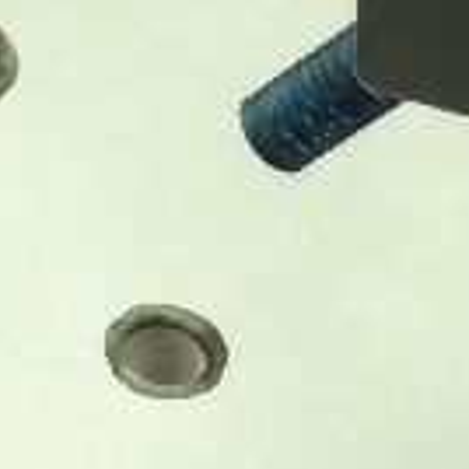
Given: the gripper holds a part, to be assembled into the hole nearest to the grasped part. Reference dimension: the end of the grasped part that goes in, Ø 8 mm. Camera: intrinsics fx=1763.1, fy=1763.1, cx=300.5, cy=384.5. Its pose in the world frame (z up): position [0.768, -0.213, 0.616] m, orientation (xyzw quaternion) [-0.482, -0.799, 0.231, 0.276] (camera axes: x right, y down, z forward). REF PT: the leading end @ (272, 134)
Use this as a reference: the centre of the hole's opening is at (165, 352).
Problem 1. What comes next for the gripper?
Tilt the part's rear end 32° left and 3° away from the camera, pivoting on its leading end. Move the part 5 mm left and 1 mm away from the camera. Then guide it straight in.
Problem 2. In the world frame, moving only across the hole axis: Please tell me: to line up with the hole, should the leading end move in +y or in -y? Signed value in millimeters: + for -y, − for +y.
5
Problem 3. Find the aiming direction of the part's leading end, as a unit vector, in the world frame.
[0.09, -0.52, -0.85]
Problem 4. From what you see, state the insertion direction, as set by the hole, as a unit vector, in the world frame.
[0.00, 0.00, -1.00]
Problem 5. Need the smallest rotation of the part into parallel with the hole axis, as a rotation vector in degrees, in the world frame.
[31, 6, 0]
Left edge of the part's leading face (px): (239, 106)
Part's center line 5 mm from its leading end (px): (312, 108)
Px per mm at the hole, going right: 9.8
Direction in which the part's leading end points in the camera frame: [-0.69, 0.38, 0.62]
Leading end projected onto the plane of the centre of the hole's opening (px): (207, 368)
